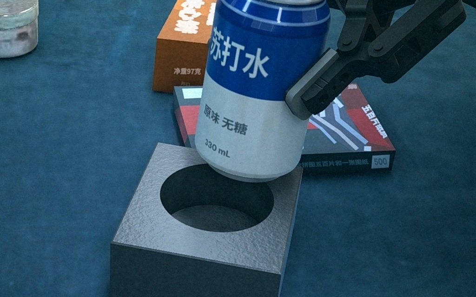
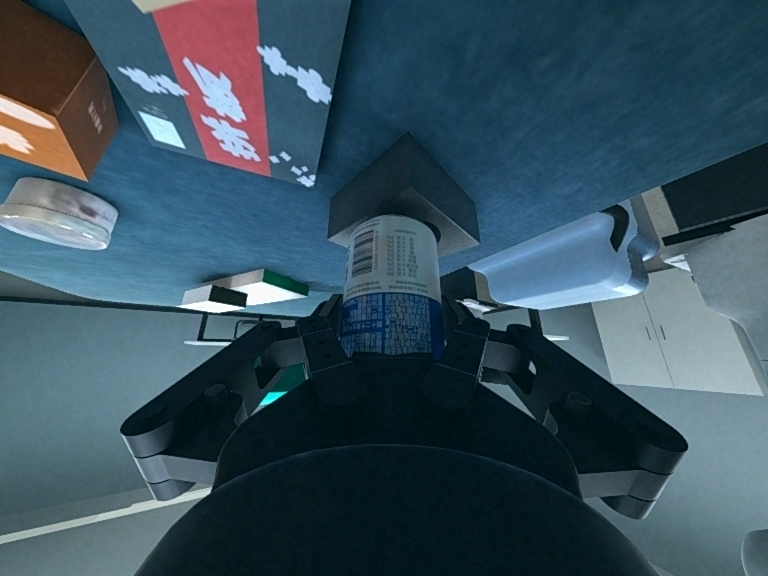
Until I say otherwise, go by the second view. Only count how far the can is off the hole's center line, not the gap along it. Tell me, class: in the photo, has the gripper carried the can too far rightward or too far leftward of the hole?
It has carried it too far leftward.
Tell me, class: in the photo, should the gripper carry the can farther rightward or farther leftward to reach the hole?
It should carry it farther rightward.
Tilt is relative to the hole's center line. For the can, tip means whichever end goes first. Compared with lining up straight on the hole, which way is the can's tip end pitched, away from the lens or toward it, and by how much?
Away from the lens, 6°
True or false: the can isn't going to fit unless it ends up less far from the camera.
False
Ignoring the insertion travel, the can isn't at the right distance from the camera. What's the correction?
Move it farther from the camera.
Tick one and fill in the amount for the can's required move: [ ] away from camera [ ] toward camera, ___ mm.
Away from camera, 26.3 mm
